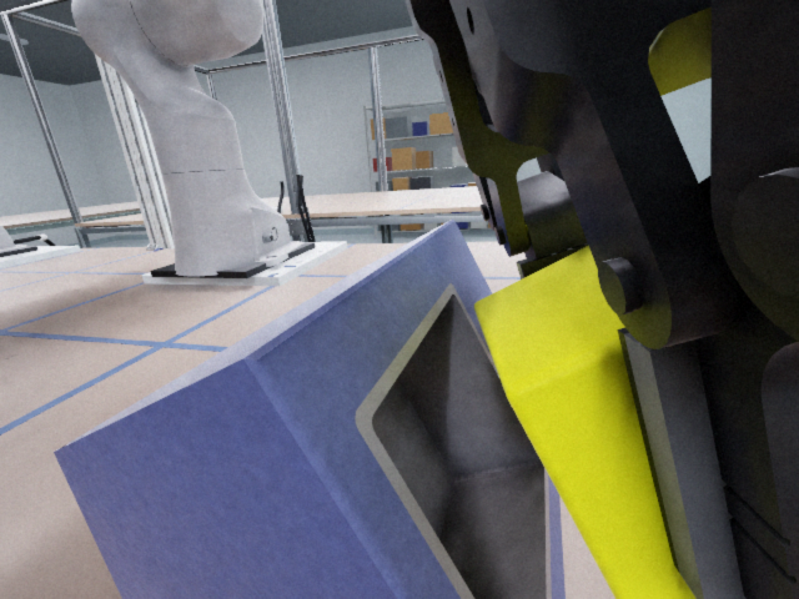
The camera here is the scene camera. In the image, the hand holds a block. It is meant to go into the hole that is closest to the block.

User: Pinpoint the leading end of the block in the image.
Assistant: (540, 441)

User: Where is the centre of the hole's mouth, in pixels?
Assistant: (488, 450)

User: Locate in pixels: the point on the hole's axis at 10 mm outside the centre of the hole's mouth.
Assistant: (535, 440)

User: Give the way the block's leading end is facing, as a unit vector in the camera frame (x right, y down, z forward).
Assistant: [-0.87, 0.46, 0.20]

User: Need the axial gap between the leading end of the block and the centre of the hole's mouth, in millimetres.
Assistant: 10.8 mm

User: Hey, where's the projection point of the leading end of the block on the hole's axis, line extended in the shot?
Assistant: (539, 439)

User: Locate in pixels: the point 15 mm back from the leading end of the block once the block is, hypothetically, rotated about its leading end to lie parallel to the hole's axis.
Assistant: (623, 424)

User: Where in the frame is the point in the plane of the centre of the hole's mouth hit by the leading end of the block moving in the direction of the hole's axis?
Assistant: (489, 452)

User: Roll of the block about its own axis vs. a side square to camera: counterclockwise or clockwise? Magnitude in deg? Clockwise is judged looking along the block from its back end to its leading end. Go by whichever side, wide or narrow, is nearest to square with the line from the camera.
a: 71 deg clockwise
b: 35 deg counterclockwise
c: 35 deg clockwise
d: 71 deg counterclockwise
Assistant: b

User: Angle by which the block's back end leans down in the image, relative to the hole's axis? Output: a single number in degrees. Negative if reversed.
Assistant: -9

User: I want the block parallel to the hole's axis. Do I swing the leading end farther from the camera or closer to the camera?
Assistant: farther

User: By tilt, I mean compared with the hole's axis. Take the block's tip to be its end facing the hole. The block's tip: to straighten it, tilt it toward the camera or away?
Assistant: Away, by 12°.

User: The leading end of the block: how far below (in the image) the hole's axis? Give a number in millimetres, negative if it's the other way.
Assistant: 0.5

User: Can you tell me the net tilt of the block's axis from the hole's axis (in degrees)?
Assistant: 16 deg
